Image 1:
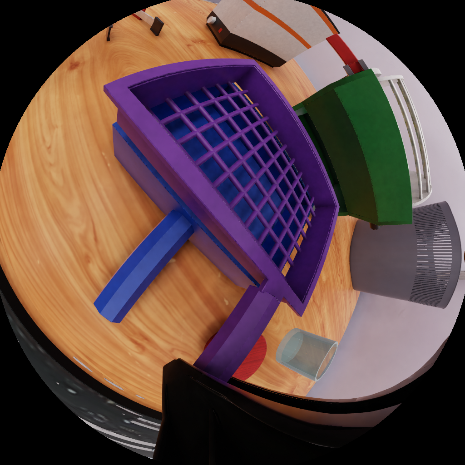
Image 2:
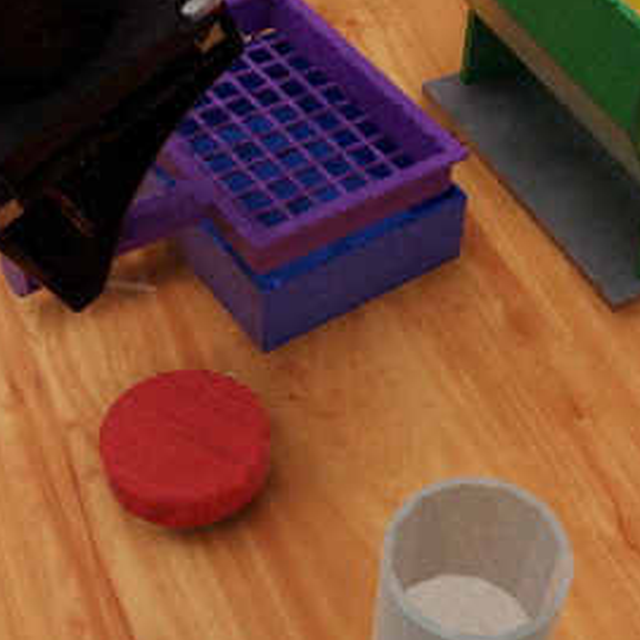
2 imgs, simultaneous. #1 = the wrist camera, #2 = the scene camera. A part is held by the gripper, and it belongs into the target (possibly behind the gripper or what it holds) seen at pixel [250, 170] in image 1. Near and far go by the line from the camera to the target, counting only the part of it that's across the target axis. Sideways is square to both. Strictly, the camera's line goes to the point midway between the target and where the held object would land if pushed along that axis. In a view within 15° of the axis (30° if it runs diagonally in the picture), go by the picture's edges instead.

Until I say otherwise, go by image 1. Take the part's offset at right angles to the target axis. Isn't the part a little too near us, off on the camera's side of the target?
Yes

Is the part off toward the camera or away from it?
toward

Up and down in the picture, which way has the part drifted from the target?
Down

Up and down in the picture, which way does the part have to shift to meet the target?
Up

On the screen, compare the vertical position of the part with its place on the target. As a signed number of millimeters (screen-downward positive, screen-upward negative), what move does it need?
-4.4 mm
